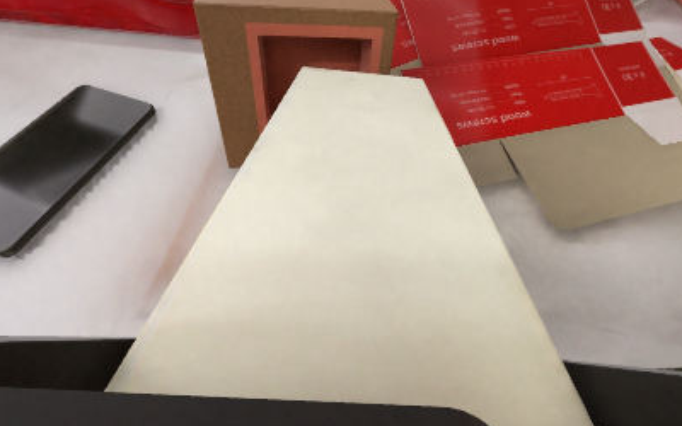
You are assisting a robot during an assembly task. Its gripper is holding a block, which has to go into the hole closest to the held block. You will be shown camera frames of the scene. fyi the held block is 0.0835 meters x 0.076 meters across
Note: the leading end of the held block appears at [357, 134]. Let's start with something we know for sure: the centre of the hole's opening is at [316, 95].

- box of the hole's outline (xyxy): [257, 35, 372, 143]
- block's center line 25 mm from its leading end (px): [356, 150]
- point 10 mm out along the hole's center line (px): [317, 101]
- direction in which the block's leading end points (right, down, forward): [0.01, -0.55, 0.83]
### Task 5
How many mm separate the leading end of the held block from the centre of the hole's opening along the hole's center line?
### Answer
Hard to tell from this far: probably 32 to 62 mm. A closer look would help.
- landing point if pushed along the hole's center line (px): [348, 102]
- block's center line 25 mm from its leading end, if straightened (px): [363, 156]
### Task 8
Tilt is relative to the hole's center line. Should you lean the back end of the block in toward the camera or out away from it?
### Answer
away
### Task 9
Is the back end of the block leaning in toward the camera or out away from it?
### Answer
toward
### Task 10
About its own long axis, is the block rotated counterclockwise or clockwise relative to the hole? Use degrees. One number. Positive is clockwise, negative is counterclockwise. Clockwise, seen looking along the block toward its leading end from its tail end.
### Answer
1.4
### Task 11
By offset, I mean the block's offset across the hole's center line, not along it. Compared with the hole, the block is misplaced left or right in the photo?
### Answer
Right
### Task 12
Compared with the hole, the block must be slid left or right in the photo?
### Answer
Left
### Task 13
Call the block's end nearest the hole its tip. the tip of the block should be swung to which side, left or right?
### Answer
left
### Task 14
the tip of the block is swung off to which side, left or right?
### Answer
right
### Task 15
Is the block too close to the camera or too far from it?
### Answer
Too far
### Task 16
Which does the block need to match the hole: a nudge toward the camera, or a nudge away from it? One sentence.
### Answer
It needs a nudge toward the camera.
